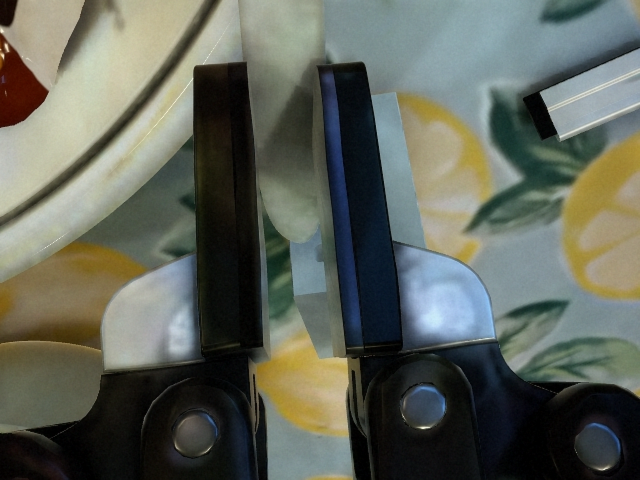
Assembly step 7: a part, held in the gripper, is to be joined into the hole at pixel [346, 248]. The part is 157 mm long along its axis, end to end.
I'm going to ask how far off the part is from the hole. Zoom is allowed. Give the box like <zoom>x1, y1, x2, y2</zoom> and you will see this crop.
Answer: <zoom>180, 70, 430, 320</zoom>
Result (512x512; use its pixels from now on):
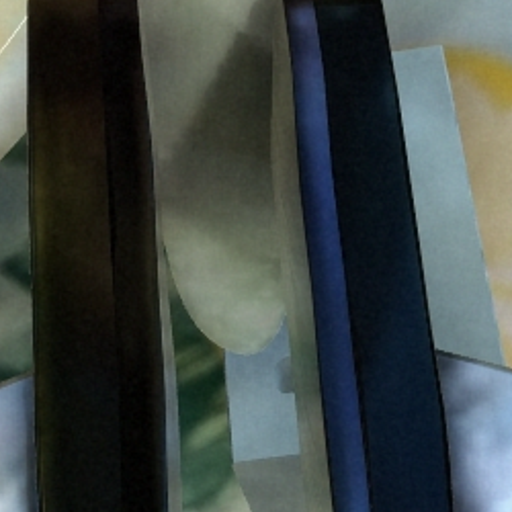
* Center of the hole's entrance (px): [341, 365]
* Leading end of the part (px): [244, 349]
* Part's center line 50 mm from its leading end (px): [212, 24]
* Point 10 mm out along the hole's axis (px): [335, 324]
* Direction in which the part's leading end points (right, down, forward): [0.01, 0.45, 0.89]
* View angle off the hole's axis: 26°
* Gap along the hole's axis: 6.5 mm
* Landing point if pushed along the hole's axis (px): [252, 375]
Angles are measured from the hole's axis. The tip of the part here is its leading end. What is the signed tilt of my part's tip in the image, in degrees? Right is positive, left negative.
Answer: -5°
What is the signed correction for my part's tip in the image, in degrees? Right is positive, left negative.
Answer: 5°
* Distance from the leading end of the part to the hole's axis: 9.9 mm
